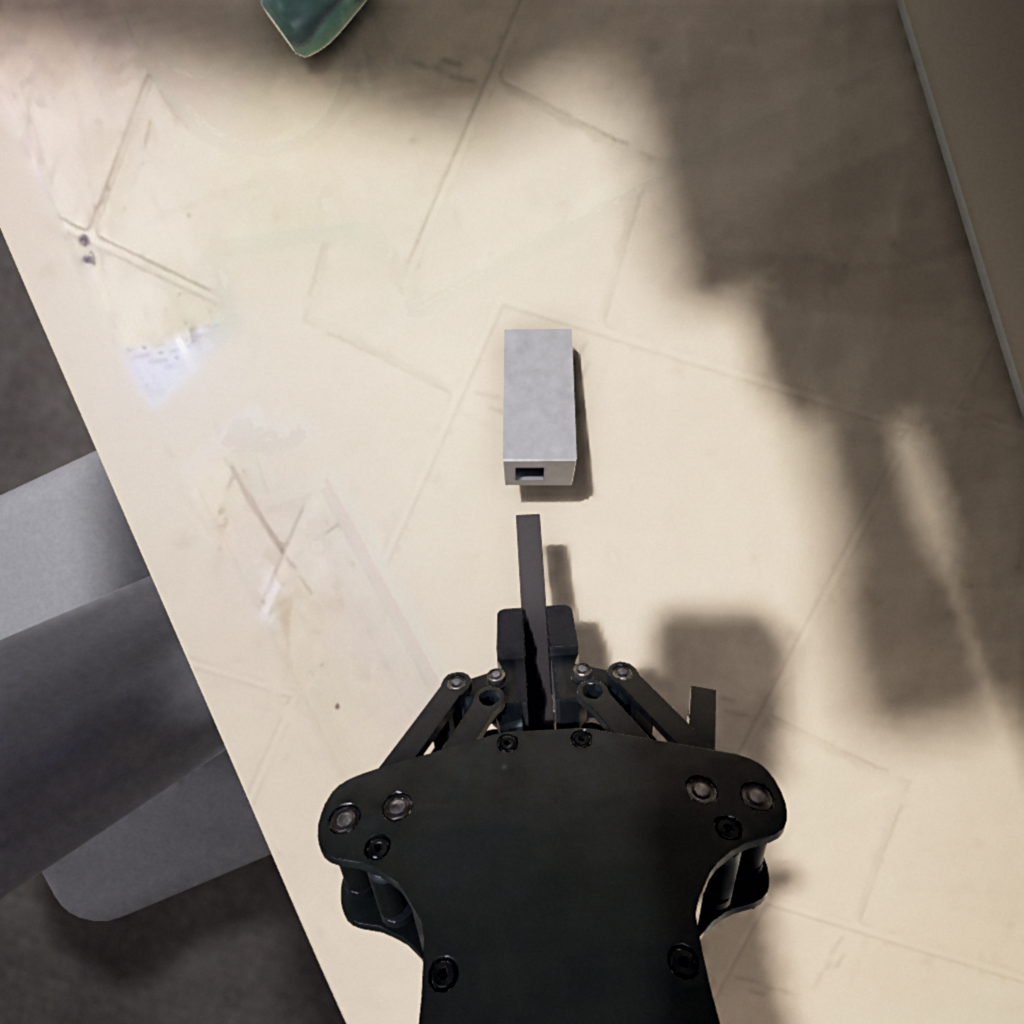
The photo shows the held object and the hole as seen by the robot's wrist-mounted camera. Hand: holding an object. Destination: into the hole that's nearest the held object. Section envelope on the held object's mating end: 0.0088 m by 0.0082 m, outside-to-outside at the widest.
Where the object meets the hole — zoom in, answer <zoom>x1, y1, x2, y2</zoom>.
<zoom>440, 380, 660, 600</zoom>
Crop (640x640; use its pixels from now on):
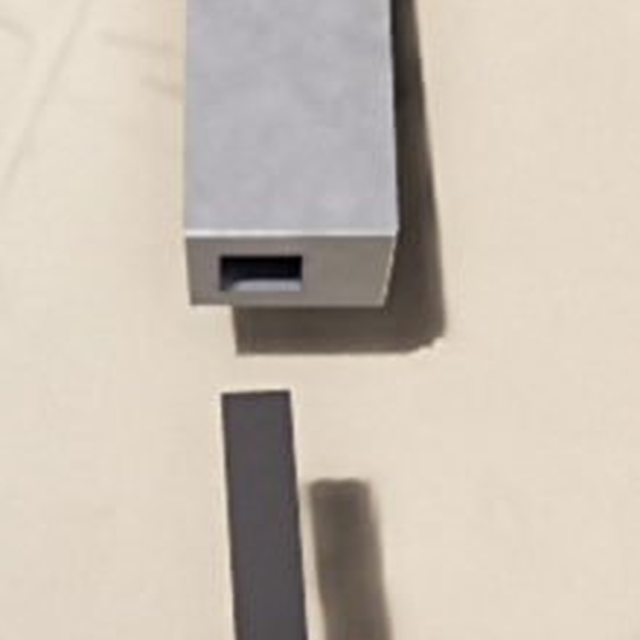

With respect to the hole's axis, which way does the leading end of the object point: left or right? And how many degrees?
Left, 2.4°

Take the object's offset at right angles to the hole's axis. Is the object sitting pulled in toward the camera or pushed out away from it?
Pulled in toward the camera, 6 mm.

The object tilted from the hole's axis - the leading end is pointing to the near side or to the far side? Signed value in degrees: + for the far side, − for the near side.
-6.3

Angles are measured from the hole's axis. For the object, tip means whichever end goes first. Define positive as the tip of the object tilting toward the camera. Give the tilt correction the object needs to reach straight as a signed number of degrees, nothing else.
-6.3

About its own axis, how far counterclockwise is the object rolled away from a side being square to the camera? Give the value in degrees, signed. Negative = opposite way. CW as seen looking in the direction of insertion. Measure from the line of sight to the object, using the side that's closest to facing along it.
+1.4

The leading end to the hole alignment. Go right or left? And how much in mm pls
Right, 1 mm

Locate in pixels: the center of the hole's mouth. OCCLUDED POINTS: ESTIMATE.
(260, 273)

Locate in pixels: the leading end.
(256, 399)

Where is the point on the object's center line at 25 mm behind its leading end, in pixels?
(267, 626)

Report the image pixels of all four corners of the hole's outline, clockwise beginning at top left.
(217, 254), (303, 254), (301, 291), (219, 291)

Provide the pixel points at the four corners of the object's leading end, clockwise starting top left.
(219, 391), (291, 387), (292, 406), (224, 410)

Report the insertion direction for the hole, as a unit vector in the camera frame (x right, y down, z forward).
[0.01, -0.94, 0.35]

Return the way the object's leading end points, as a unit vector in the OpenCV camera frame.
[-0.04, -0.97, 0.25]

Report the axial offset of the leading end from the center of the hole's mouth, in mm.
18 mm

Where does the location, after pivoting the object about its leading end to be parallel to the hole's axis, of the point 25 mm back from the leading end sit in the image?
(258, 622)

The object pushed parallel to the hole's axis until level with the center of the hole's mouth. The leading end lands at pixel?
(256, 252)
